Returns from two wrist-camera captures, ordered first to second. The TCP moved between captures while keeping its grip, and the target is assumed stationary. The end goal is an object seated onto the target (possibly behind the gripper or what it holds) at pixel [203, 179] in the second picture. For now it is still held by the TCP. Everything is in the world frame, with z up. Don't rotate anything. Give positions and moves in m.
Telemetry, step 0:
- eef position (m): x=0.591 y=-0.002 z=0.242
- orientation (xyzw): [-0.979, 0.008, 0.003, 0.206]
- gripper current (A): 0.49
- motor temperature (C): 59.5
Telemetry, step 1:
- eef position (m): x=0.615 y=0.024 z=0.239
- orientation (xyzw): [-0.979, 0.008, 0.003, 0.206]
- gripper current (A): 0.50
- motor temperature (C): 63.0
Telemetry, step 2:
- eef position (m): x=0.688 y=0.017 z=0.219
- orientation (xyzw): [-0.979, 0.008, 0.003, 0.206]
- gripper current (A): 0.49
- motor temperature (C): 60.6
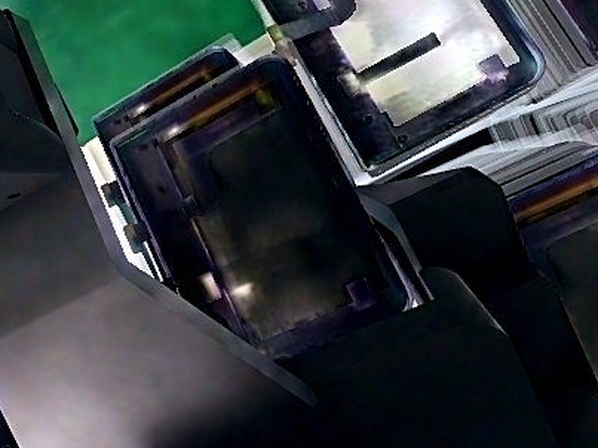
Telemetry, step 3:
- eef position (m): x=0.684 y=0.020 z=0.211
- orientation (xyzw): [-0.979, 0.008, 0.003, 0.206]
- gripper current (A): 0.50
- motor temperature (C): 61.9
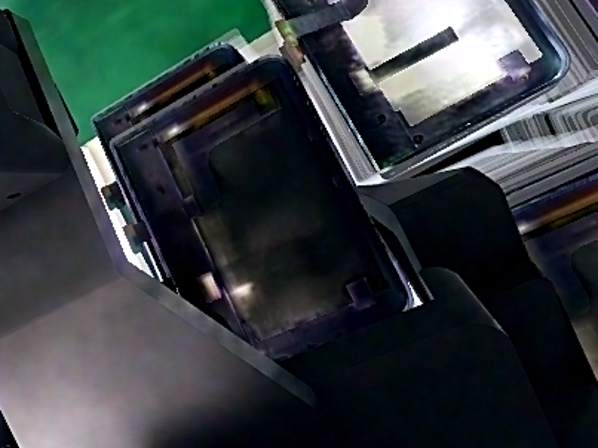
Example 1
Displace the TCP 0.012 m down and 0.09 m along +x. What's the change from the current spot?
x=0.090 y=0.000 z=-0.012
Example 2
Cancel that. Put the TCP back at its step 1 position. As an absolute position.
x=0.615 y=0.024 z=0.239
